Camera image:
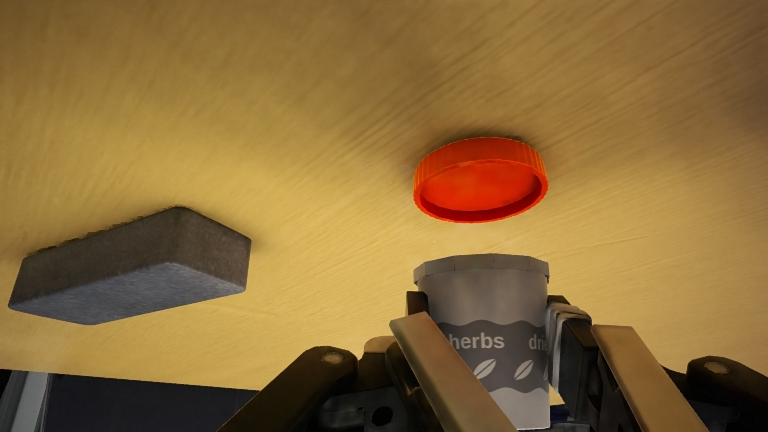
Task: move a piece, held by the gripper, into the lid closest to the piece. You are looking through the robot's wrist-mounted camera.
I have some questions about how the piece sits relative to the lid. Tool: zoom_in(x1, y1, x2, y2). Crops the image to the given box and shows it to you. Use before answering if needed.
zoom_in(250, 0, 630, 380)
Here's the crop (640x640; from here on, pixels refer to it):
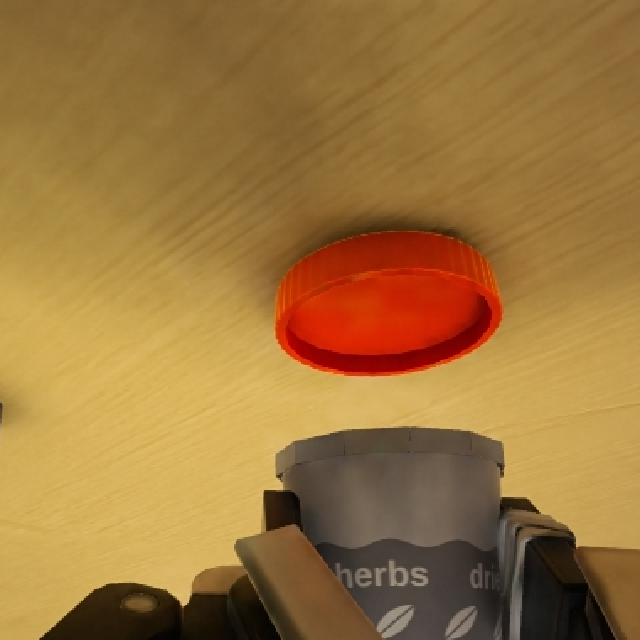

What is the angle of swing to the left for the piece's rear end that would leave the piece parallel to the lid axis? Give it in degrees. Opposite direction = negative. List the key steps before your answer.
Leading end at [387, 454]
30 mm back along its center line: [396, 608]
If it were straight, that would be at [401, 605]
The difference has a component of 5.5 px to the left
At about 5.36 px/mm, that's 5.5 / 5.36 = 1.0 mm
Its rear end leans asin(1.0 / 30) = 2° that way, so its leading end points to the right
Final answer: -2

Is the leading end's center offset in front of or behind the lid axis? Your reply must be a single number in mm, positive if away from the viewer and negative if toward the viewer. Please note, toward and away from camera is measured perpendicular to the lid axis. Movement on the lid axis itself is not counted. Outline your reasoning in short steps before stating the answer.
Leading end at [387, 454], lid at [386, 328]
Gap along the axis ≈ 34.5 mm
Pushed straight in, it lands at [374, 307]
Its miss has a component of 22.6 px toward the viewer
Scale that way ≈ 2.13 px/mm
Offset = 22.6 / 2.13 = 10.6 mm
Final answer: -10.6

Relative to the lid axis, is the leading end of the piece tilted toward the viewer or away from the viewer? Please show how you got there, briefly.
Leading end at [387, 454]
30 mm back along its center line: [396, 608]
If it were straight, that would be at [401, 605]
The difference has a component of 3.6 px away from the viewer
At about 0.99 px/mm, that's 3.6 / 0.99 = 3.6 mm
Its rear end leans asin(3.6 / 30) = 7° that way, so its leading end points toward the viewer
Final answer: Toward
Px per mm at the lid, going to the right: 4.4
